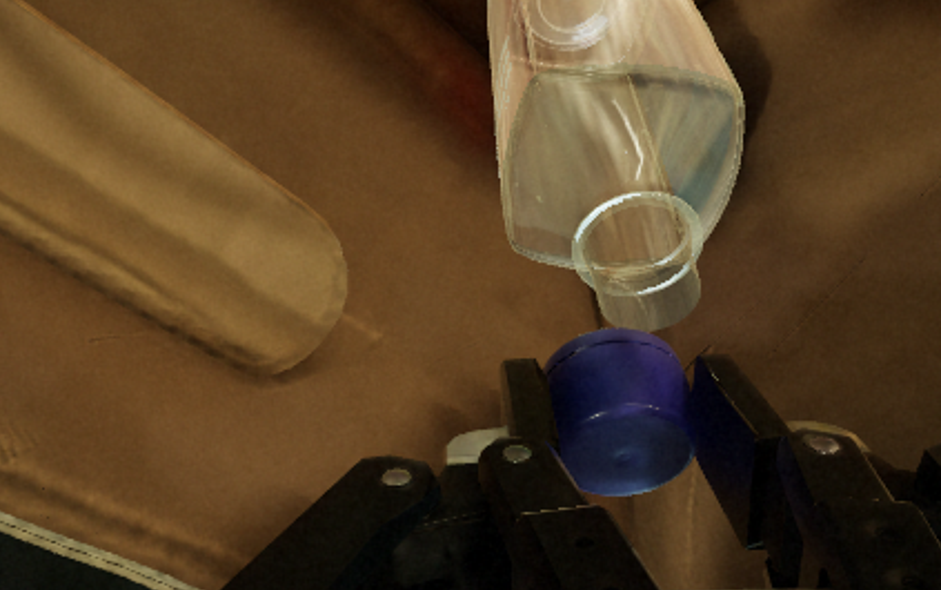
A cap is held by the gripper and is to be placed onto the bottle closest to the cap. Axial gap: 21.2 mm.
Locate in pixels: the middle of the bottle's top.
[650, 297]
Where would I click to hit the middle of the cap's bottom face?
[609, 375]
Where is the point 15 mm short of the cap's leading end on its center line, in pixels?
[619, 430]
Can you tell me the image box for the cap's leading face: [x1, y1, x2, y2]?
[540, 325, 680, 421]
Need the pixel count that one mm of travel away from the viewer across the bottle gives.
3.1
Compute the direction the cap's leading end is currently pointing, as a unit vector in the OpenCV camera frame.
[-0.01, -0.69, 0.73]
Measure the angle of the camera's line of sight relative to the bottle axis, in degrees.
44
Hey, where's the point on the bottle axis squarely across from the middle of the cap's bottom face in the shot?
[667, 364]
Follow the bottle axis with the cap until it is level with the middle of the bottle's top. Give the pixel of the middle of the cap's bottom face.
[596, 308]
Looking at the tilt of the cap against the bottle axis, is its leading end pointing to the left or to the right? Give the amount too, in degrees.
0°
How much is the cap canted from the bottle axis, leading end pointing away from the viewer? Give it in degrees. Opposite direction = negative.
1
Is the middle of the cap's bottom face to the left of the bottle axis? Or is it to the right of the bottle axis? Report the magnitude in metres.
0.0124 m left
